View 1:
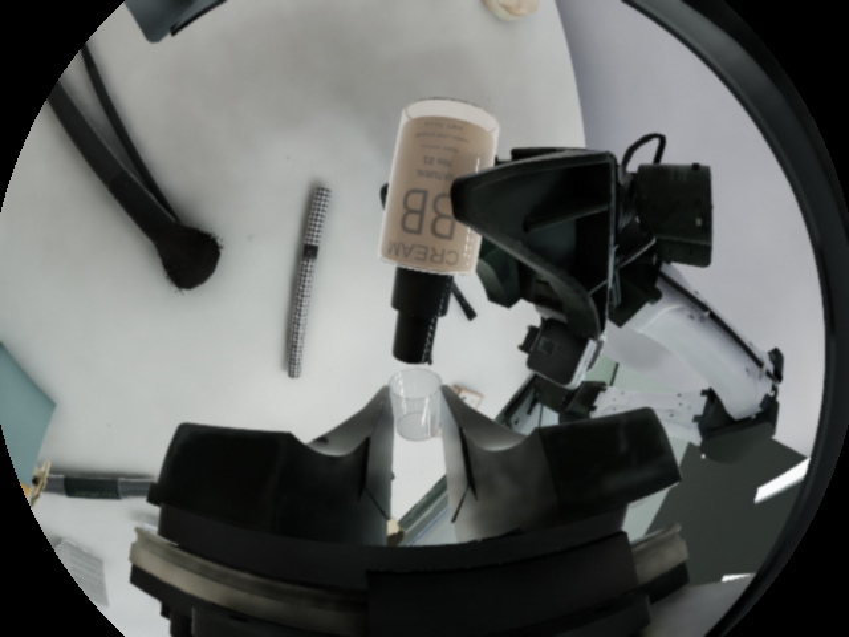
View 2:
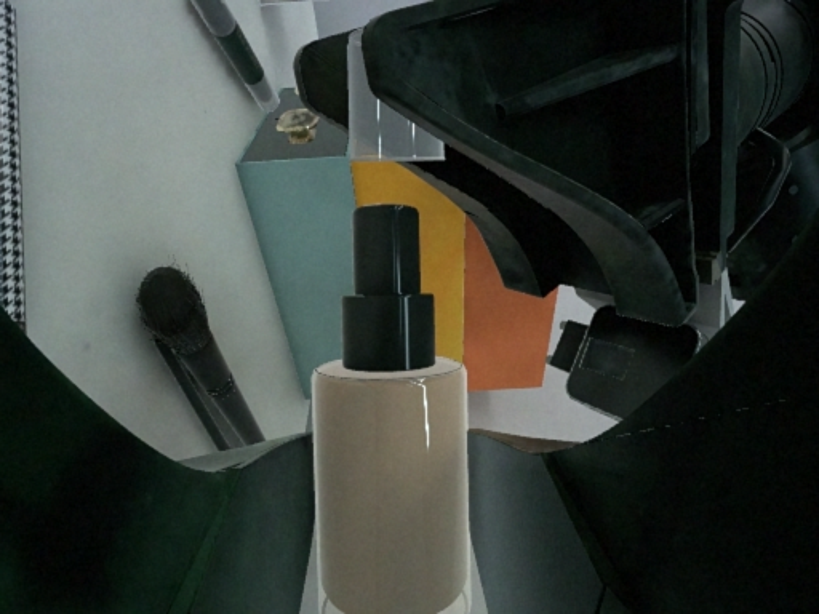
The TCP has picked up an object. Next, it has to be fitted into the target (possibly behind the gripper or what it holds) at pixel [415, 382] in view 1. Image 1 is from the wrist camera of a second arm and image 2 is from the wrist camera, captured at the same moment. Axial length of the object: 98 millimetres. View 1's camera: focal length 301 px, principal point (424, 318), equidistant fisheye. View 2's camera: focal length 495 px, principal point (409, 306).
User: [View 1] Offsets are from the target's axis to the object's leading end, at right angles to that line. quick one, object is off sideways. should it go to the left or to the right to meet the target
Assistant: to the right
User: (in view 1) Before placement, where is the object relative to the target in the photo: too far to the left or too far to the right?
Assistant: It's too far to the left.
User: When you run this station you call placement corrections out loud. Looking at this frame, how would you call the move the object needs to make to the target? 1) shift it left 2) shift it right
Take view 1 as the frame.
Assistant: 2
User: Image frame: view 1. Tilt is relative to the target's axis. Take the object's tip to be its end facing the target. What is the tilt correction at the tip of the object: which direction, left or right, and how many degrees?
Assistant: Right, 11°
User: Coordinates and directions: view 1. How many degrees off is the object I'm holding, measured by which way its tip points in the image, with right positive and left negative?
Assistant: -11°
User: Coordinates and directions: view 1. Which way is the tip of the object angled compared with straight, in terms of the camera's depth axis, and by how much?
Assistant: Toward the camera, 8°
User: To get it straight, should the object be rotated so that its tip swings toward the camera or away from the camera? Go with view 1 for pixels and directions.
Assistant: Away from the camera
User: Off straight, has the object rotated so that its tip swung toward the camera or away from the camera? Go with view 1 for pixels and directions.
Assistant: Toward the camera
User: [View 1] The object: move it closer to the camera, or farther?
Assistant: Closer
